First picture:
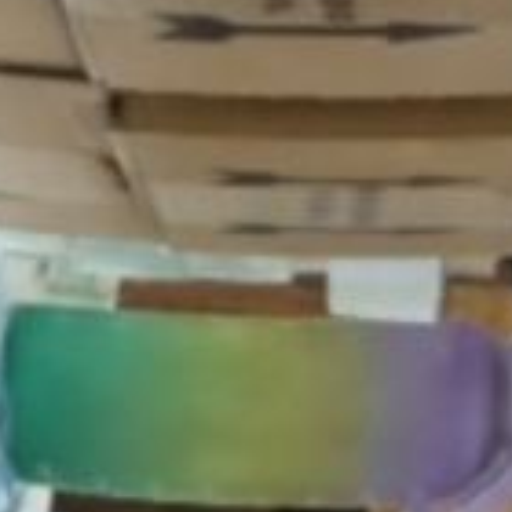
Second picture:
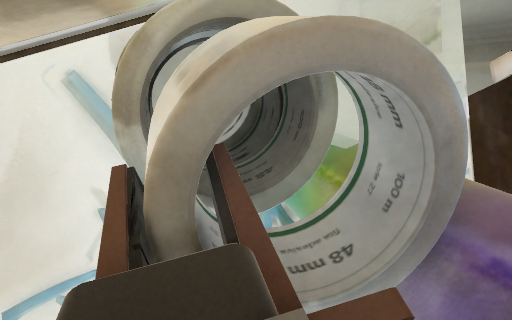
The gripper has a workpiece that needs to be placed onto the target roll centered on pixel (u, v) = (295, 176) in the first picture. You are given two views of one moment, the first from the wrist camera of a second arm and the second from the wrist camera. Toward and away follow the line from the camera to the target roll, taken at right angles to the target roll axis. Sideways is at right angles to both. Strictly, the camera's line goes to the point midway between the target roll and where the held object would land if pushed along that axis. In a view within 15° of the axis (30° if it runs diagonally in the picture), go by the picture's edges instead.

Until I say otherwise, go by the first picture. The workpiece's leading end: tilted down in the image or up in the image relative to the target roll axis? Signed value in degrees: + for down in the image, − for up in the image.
-4.9

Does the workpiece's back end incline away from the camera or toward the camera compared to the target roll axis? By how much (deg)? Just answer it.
Toward, 3.6°

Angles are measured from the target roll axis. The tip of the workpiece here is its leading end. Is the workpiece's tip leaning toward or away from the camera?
It's leaning away from the camera.
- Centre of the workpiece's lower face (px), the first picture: (345, 212)
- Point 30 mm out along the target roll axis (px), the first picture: (362, 178)
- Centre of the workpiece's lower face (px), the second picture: (276, 149)
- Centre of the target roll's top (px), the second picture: (235, 114)
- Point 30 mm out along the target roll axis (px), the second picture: (250, 125)
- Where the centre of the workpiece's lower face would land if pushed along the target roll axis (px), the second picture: (262, 138)
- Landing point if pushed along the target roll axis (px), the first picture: (295, 211)

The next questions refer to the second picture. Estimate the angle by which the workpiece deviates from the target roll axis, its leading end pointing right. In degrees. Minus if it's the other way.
0.1
